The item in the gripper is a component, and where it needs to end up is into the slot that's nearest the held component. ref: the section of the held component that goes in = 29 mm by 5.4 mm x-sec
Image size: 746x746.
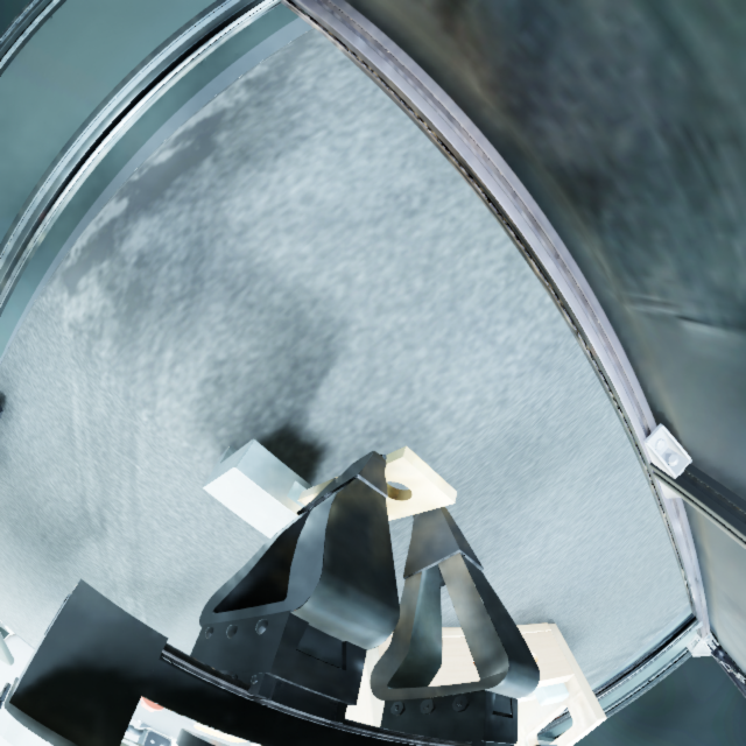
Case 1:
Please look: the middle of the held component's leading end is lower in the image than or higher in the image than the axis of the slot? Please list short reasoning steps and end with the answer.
Leading end at (321, 512), slot at (317, 508)
Gap along the axis ≈ 0.3 mm
Pushed straight in, it lands at (321, 512)
Its miss has a component of 5.1 px toward the bottom of the picture
Scale that way ≈ 2.04 px/mm
Offset = 5.1 / 2.04 = 2.5 mm
Answer: lower
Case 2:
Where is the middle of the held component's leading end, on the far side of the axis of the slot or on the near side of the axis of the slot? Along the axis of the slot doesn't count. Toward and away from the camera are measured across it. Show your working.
Leading end at (321, 512), slot at (317, 508)
Gap along the axis ≈ 0.3 mm
Pushed straight in, it lands at (321, 512)
Its miss has a component of 2.9 px to the far side
Scale that way ≈ 1.68 px/mm
Offset = 2.9 / 1.68 = 1.7 mm
Answer: far side
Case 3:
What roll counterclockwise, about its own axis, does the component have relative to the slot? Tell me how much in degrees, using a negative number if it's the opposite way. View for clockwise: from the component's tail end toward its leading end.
+1
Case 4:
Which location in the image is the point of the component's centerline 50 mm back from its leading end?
(392, 489)
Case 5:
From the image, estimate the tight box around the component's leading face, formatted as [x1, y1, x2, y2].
[297, 491, 345, 531]
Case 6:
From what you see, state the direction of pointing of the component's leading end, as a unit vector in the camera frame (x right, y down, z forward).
[-0.65, 0.43, 0.63]
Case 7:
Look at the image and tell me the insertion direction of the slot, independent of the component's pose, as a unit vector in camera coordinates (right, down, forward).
[-0.64, 0.43, 0.63]
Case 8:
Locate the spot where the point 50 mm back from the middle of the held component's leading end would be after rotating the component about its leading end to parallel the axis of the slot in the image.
(391, 489)
